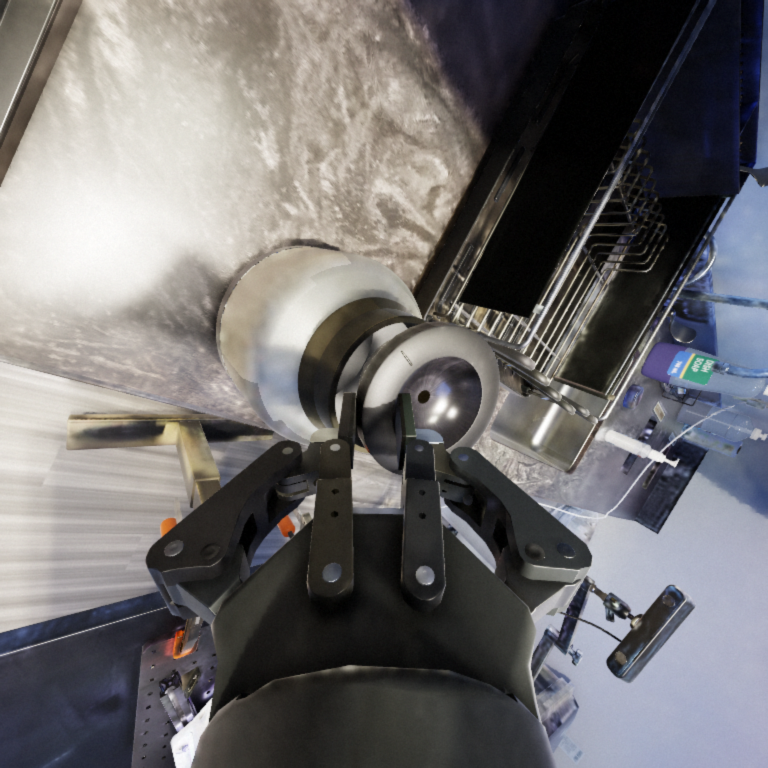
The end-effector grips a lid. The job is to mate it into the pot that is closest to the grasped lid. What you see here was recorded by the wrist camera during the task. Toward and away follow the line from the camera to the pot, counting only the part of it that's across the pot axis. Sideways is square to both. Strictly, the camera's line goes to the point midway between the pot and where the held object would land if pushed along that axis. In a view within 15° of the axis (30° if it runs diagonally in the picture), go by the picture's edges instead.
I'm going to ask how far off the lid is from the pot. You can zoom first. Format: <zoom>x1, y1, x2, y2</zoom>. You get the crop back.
<zoom>220, 200, 540, 520</zoom>
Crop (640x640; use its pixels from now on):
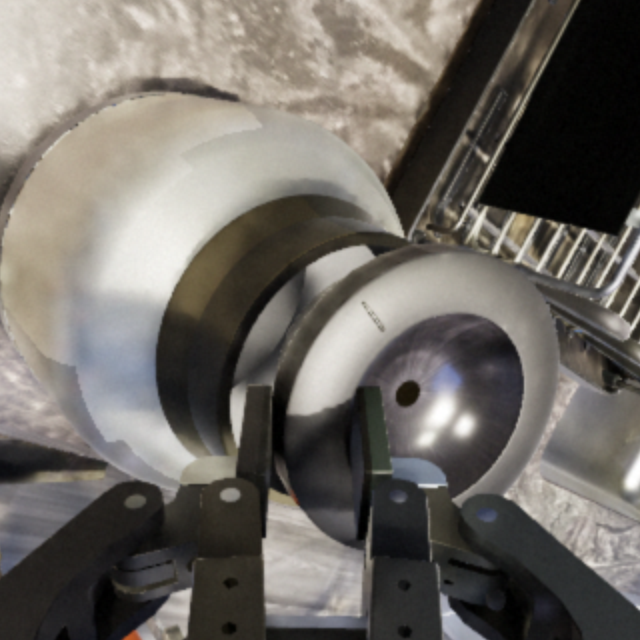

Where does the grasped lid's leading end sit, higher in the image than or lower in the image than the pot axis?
higher

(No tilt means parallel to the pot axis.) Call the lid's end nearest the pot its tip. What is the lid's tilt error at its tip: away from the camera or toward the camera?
The tip is off by 9° away from the camera.

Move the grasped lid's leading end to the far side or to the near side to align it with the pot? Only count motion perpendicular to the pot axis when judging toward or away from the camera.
far side

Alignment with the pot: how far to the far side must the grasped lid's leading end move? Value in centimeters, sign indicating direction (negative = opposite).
0.45
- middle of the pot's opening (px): [351, 378]
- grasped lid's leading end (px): [366, 365]
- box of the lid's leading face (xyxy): [275, 268, 448, 454]
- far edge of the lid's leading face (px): [429, 404]
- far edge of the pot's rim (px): [426, 421]
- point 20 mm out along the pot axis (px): [388, 401]
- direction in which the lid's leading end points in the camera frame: [-0.44, -0.33, 0.84]
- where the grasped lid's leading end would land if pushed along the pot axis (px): [352, 357]
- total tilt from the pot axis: 9°
